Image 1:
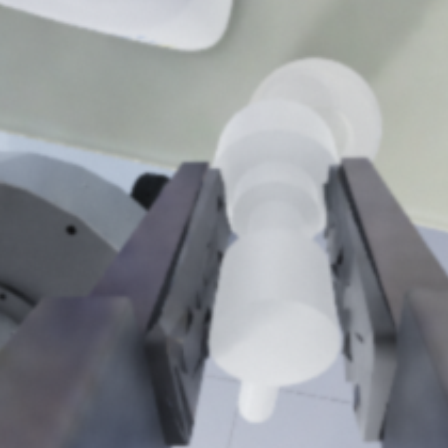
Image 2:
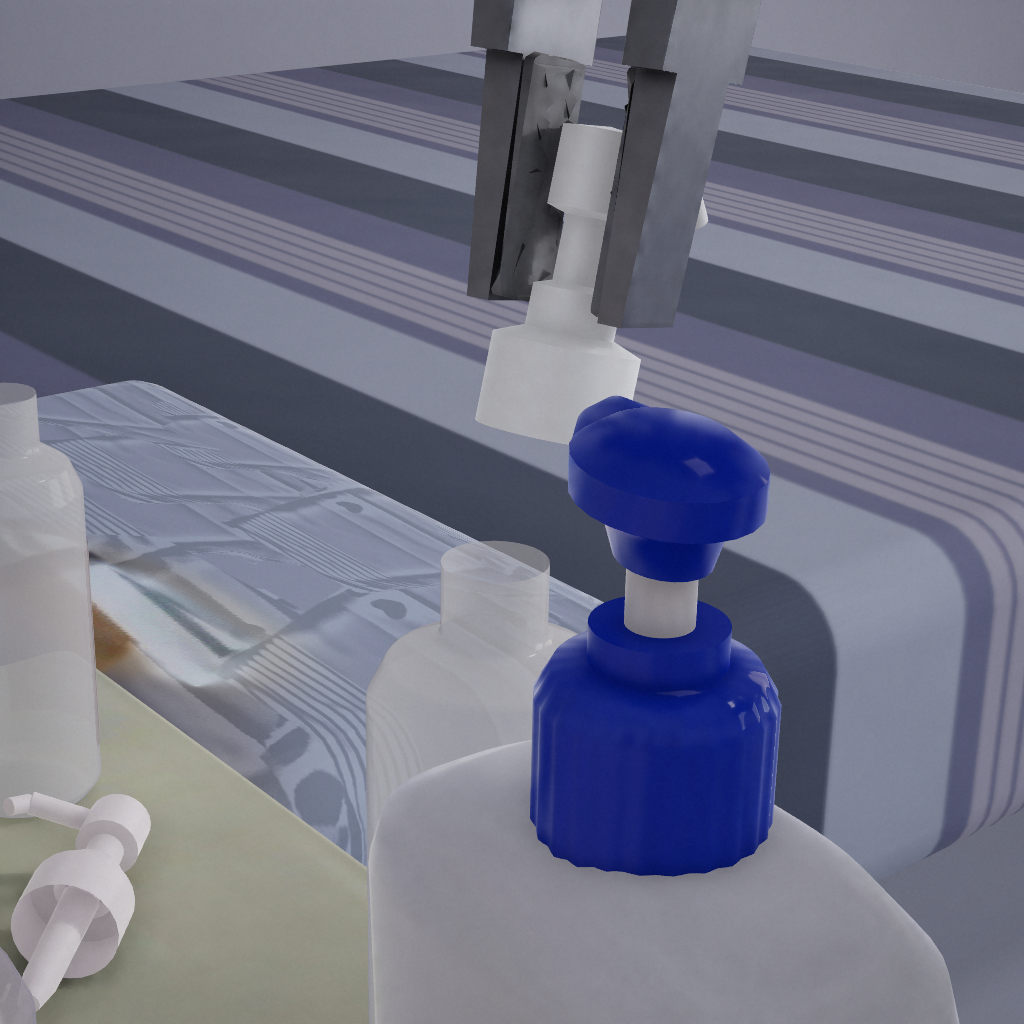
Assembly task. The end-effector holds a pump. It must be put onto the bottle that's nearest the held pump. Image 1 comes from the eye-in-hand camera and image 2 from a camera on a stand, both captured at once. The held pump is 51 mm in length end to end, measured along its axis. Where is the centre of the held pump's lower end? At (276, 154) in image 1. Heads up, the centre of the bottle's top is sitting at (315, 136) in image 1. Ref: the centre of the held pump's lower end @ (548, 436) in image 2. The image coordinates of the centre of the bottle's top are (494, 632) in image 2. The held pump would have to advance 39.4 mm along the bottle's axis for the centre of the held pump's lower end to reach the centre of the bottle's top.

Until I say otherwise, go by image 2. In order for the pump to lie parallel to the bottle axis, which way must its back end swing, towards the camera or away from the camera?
towards
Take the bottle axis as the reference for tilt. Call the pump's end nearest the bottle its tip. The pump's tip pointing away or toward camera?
toward
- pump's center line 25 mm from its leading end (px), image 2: (582, 288)
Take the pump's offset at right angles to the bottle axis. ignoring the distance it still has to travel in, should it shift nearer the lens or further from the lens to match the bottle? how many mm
further from the lens, 7.6 mm
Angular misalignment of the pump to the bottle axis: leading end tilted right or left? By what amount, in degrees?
12° left
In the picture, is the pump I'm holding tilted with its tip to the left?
Yes
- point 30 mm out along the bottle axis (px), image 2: (496, 472)
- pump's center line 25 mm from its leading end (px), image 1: (274, 226)
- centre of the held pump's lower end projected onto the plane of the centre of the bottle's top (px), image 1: (278, 133)
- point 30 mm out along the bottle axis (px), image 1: (325, 151)
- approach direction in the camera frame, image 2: [-0.02, 0.93, 0.36]
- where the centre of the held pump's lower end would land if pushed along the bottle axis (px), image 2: (542, 651)
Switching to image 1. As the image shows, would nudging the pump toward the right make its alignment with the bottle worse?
No
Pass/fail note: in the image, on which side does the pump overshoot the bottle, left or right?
Left
